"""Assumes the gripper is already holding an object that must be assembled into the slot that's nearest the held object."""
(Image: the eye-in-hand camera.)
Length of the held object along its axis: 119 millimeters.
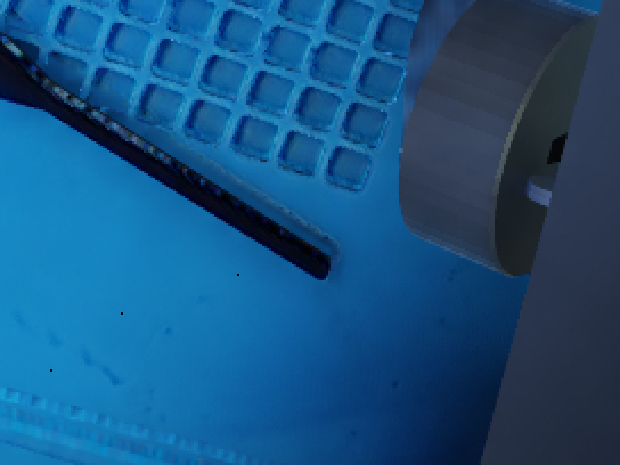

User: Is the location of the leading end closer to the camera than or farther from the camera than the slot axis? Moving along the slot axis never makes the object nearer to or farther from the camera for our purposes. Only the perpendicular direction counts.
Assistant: closer
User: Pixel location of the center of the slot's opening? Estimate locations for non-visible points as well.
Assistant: (563, 147)
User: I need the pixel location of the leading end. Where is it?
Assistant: (530, 183)
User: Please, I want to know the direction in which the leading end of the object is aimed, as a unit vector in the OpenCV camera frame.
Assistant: [-0.89, -0.28, 0.37]
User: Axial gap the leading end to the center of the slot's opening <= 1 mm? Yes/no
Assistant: yes
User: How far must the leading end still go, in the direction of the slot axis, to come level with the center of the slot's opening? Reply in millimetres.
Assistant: 0.4 mm
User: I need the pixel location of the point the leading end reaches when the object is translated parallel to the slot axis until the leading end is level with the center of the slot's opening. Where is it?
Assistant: (527, 182)
